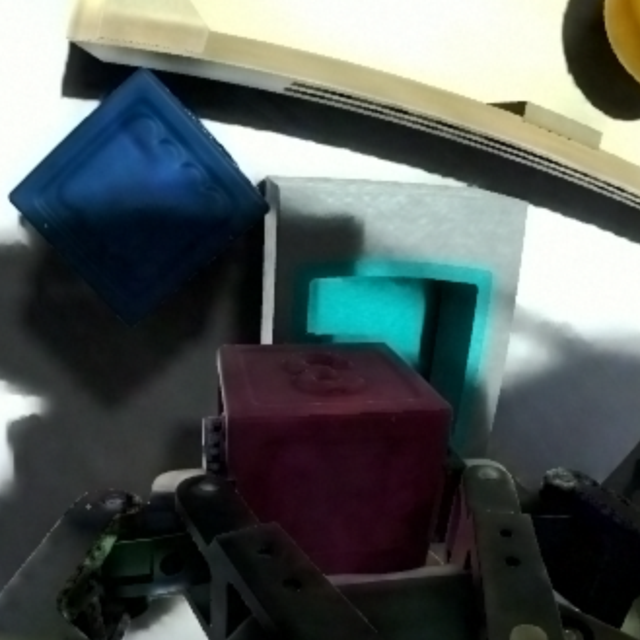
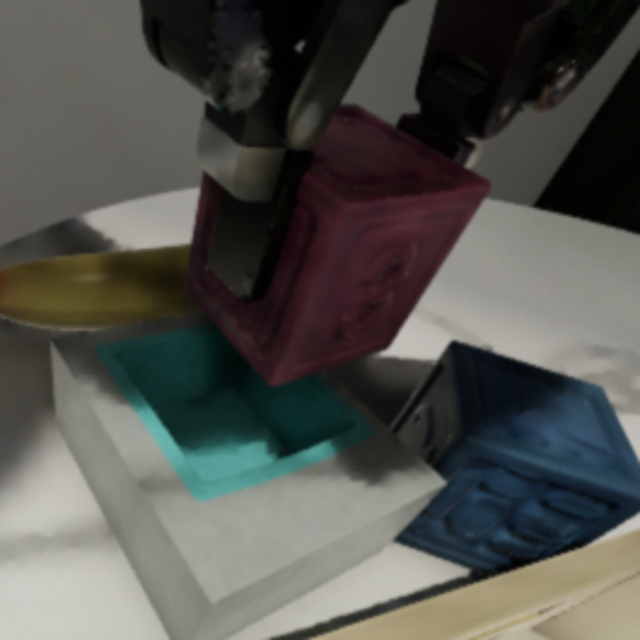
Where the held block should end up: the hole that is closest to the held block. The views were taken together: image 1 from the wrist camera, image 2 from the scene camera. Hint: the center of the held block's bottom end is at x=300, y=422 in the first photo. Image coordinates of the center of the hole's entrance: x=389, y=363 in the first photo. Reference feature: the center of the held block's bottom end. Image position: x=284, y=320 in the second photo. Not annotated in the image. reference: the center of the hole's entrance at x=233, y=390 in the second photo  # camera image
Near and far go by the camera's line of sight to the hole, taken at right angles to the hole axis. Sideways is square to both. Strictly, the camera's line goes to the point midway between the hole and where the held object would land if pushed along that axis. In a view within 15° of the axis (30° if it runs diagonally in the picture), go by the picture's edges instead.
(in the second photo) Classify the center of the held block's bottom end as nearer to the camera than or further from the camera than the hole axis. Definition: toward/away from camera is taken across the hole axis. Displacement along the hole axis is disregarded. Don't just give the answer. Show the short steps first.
The second photo: leading end at x=284, y=320, hole at x=233, y=390
The first photo: leading end at x=300, y=422, hole at x=389, y=363
Let g be the gap along the axis, d the offset away from the second photo's camera, and s the offset to the right in the second photo
s ≈ 8.3 mm
In the second photo it looks 27.7 mm out along the axis: 0.79 g + 0.62 d - 0.02 s = 27.7
In the first photo it looks -33.3 mm across the axis (right is positive): -1.0 d - 0.06 s = -33.3
Solving: g = 9.5 mm, d = 32.8 mm
Answer: further
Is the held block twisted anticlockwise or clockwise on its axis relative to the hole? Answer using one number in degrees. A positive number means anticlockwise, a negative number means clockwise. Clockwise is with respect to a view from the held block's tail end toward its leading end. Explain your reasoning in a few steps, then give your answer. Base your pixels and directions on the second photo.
Across its leading end, its midline runs from x=241, y=278 to x=334, y=369
Matched to the hole, that would run from x=242, y=277 to x=332, y=370
So it's rolled about 1° anticlockwise
Answer: 1
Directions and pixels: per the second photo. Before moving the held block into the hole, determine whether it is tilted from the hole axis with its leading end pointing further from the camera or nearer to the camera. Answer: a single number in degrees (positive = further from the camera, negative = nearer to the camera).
4
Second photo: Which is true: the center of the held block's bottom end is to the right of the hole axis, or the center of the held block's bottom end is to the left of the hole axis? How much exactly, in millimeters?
right, 8.3 mm
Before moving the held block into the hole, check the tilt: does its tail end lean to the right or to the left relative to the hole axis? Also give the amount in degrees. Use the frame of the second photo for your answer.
right, 1°
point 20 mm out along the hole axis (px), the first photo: x=406, y=389
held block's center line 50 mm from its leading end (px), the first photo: x=335, y=506
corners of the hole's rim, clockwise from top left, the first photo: x=309, y=274, x=479, y=280, x=452, y=440, x=297, y=443
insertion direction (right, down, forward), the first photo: [0.03, -0.35, 0.94]
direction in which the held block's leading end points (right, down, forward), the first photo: [-0.01, -0.29, 0.96]
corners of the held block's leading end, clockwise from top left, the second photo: x=181, y=290, x=295, y=267, x=389, y=350, x=270, y=391
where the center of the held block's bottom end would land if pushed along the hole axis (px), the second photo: x=275, y=344
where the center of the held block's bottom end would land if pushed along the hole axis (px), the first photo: x=297, y=408
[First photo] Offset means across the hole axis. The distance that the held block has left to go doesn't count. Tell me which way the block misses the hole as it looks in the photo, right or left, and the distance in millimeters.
Left, 33.9 millimeters
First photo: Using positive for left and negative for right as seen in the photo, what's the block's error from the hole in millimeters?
+33.9 mm
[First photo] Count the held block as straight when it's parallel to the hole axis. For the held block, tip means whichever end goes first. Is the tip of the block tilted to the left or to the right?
The tip is tilted to the left.
